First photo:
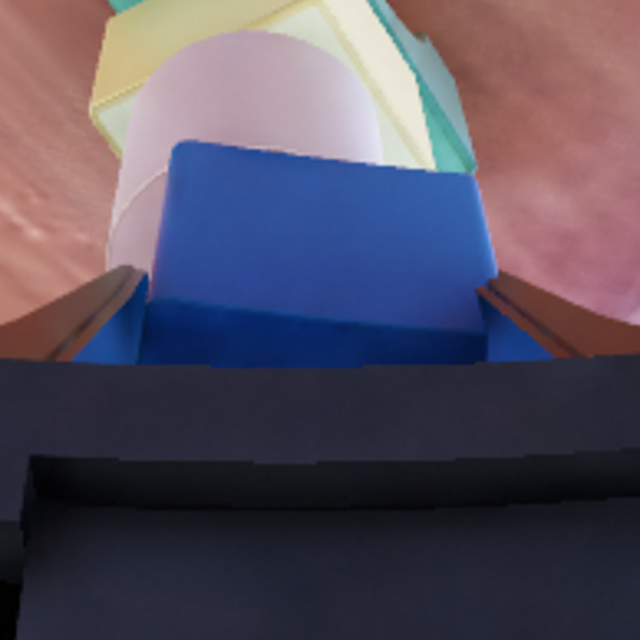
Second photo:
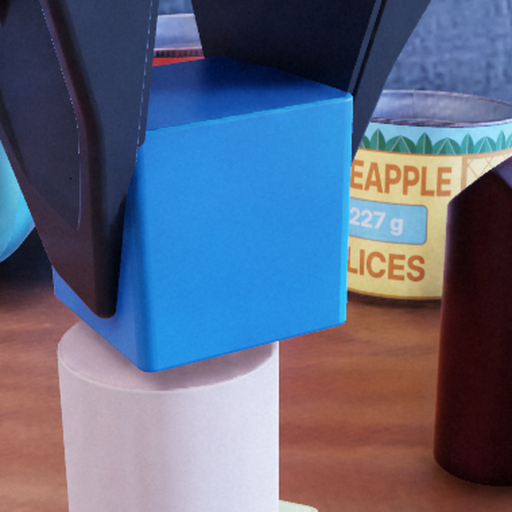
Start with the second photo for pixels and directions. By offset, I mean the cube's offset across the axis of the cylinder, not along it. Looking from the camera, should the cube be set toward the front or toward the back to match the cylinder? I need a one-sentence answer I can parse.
It should be set toward the front.
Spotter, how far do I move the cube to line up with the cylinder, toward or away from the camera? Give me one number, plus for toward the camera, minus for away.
+3.3 mm
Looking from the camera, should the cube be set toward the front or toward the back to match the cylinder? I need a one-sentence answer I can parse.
It should be set toward the front.
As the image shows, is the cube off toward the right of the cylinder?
Yes
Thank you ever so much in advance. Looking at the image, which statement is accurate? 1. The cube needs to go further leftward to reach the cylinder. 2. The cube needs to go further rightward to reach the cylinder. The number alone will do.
1
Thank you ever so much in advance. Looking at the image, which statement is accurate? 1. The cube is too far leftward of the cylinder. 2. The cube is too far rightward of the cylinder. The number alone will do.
2
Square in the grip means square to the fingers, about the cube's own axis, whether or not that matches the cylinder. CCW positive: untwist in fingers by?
+9°
